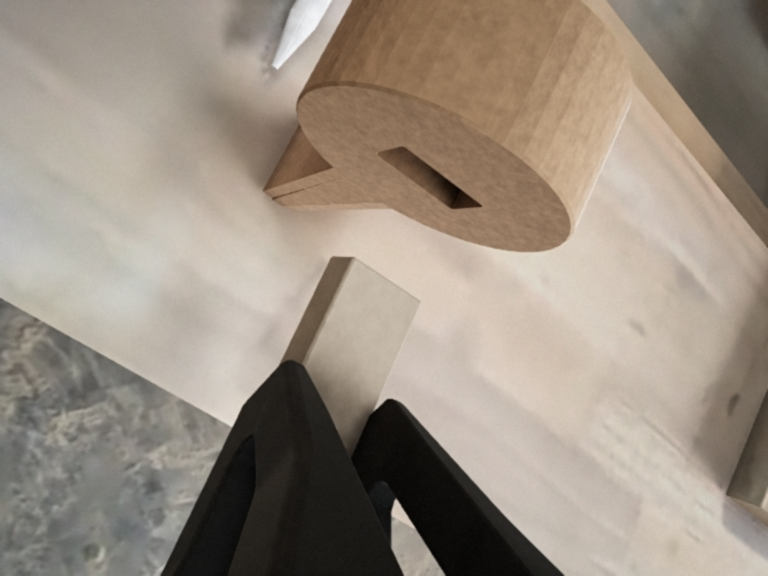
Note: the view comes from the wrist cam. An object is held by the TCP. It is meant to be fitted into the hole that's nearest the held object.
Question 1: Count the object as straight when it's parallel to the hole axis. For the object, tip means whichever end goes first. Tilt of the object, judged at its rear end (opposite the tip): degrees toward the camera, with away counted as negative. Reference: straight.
3°
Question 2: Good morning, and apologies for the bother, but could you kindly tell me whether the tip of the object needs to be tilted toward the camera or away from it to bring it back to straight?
Toward
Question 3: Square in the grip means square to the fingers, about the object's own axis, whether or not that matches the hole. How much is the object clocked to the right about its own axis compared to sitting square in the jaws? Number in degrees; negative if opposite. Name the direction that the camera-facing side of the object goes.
7
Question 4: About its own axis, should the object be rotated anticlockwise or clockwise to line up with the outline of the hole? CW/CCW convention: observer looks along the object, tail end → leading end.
anticlockwise
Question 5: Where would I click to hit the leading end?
(377, 278)
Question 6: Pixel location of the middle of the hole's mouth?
(429, 179)
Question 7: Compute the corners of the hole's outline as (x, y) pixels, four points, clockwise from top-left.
(374, 153), (403, 145), (483, 206), (451, 209)
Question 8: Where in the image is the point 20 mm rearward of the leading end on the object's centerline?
(332, 375)
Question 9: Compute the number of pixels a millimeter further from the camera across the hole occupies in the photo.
1.8
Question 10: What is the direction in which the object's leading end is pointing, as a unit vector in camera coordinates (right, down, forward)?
[0.40, -0.89, 0.23]
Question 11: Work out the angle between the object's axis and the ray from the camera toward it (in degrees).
76°
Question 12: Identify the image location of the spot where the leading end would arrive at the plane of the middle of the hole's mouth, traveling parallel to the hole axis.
(426, 179)
